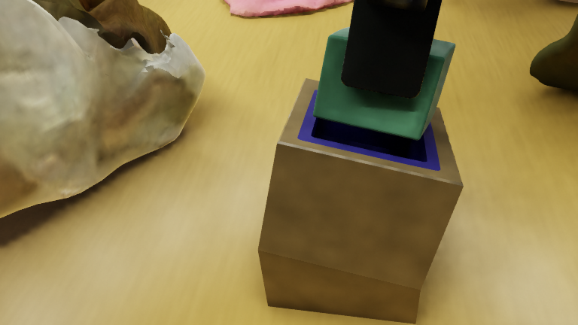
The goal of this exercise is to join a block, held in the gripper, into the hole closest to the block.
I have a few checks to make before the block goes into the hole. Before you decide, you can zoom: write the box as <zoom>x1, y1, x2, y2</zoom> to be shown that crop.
<zoom>270, 20, 510, 260</zoom>
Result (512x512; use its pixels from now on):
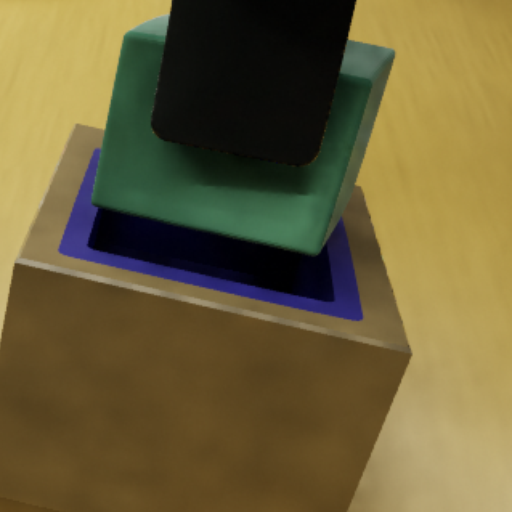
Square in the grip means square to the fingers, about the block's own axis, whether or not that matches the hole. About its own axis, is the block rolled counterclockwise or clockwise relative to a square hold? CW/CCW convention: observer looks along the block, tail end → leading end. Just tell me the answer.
Clockwise
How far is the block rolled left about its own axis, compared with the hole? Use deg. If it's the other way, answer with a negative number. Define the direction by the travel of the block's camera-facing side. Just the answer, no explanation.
14
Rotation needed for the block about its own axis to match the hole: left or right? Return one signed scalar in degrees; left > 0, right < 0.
-14
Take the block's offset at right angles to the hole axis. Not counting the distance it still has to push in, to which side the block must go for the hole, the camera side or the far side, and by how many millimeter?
To the camera side, 1.3 mm.
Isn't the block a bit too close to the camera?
No
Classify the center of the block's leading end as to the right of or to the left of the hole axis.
Right
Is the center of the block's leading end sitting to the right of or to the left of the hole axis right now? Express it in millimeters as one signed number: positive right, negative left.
1.2
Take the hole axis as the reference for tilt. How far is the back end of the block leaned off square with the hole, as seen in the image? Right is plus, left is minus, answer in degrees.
-3°
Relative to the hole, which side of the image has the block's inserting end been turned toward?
Right
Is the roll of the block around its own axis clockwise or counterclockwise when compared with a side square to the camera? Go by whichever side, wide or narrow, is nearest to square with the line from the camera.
Clockwise
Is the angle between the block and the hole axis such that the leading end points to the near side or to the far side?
Near side
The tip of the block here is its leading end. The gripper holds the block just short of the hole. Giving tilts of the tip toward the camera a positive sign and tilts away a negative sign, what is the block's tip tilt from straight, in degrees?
+4°
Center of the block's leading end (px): (226, 204)
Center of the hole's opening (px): (213, 223)
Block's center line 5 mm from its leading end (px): (234, 174)
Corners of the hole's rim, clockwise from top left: (113, 157), (318, 202), (338, 305), (86, 248)
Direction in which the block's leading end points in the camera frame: [-0.14, 0.90, 0.42]
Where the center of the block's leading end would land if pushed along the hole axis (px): (222, 222)
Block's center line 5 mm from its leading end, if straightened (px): (235, 175)
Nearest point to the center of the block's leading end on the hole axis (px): (218, 205)
